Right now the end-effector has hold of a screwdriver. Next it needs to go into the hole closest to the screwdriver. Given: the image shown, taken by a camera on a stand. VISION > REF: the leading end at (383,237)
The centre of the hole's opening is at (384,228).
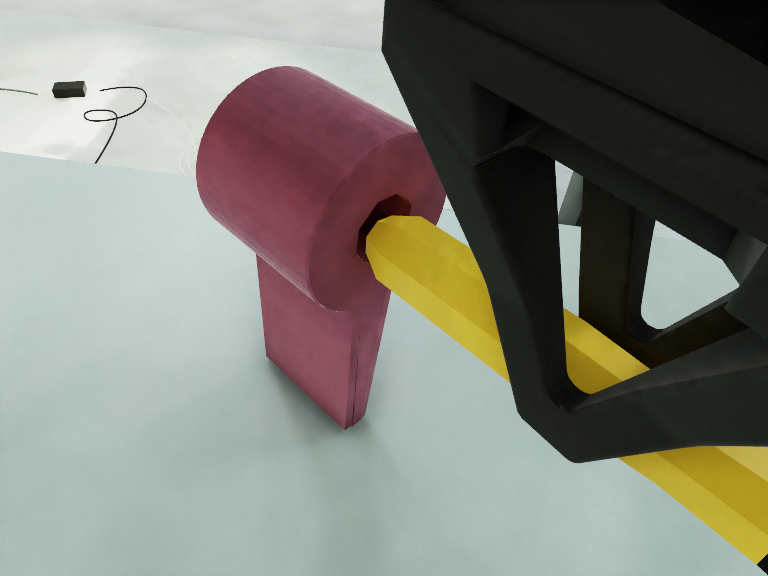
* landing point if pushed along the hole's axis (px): (380,235)
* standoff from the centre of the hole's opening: 1.0 mm
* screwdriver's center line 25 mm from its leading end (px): (455,288)

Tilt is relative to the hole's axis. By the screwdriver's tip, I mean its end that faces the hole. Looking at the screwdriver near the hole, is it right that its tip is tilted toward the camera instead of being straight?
No

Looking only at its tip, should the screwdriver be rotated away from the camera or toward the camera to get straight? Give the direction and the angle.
Toward the camera, 7°
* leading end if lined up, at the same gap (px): (387,230)
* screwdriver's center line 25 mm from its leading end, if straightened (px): (460,290)
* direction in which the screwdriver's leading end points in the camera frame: [-0.65, -0.51, 0.56]
